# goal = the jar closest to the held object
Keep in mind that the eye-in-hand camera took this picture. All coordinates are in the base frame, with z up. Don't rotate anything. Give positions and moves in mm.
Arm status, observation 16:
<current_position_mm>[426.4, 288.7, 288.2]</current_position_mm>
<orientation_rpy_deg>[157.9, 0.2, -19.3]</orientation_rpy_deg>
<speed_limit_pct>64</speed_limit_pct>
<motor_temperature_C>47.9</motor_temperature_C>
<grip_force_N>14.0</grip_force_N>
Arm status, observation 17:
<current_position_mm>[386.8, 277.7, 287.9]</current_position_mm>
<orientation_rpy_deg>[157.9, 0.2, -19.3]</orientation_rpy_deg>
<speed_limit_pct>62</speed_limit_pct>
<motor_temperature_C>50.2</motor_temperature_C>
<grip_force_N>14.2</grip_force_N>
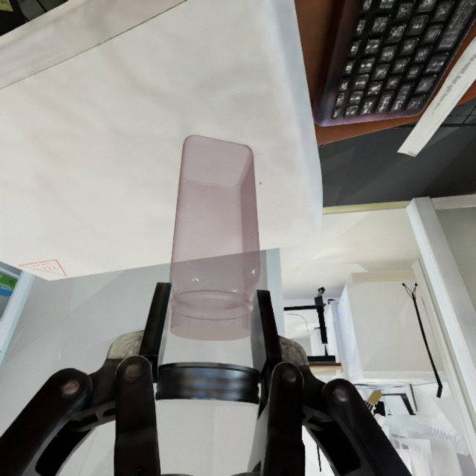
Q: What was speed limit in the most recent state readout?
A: 62%
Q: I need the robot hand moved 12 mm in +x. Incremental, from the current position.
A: [12.0, 0.0, 0.0]
